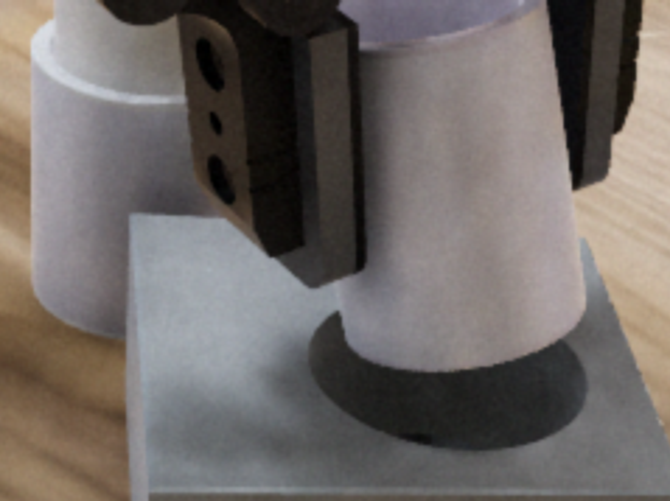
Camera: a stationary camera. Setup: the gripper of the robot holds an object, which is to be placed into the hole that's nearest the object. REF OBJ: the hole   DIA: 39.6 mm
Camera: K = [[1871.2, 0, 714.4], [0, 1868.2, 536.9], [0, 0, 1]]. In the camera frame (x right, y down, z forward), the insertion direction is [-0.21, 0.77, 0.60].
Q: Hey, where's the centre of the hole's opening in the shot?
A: (450, 366)
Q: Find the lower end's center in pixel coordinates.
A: (466, 318)
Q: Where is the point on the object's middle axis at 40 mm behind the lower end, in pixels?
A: (419, 37)
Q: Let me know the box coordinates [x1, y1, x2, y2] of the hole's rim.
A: [308, 292, 587, 450]
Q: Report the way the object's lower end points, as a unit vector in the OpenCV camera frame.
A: [0.09, 0.85, 0.52]
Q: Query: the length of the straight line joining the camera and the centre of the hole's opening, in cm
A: 26.9 cm
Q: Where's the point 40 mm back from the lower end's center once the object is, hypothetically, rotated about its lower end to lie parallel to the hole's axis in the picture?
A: (508, 54)
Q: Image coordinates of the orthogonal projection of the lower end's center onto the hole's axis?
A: (456, 324)
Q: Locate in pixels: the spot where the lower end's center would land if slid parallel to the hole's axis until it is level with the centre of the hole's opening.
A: (459, 361)
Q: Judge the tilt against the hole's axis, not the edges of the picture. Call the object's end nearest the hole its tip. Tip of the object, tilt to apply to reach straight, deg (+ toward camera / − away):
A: -7°
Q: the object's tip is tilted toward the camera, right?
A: yes
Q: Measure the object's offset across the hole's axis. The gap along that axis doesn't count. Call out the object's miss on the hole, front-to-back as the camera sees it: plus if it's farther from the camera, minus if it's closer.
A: +1.8 mm
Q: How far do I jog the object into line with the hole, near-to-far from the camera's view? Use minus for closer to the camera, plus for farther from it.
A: -1.8 mm
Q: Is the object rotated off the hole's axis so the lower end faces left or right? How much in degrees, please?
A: right, 17°
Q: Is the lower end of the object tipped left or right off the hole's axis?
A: right
